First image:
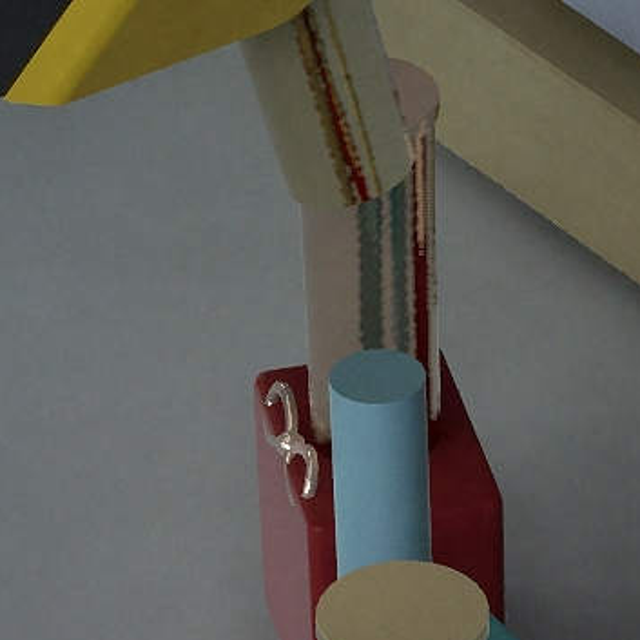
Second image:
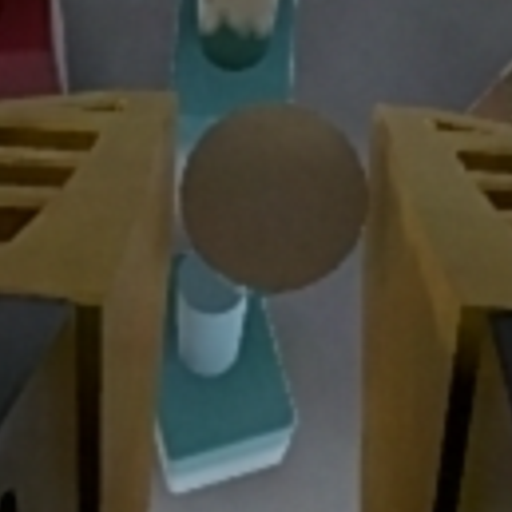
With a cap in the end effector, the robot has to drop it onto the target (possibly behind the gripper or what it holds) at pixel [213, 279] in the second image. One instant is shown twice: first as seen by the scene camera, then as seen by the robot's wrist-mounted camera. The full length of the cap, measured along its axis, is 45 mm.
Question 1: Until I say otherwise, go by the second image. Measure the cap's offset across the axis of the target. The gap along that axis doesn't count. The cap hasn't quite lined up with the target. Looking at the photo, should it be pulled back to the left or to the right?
It should be pulled back to the left.
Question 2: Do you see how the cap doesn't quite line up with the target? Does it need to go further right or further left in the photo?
It needs to go further left.
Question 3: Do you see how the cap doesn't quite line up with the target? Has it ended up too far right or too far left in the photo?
It's ended up too far right.
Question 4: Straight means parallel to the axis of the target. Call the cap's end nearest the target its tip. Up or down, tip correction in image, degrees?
Down 13°
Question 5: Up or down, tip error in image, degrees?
Up 13°
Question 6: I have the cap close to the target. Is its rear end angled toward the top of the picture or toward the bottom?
Bottom
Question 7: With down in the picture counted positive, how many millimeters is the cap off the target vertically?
2.9 mm
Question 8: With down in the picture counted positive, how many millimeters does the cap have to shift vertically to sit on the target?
-2.9 mm
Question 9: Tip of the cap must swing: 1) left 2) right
1
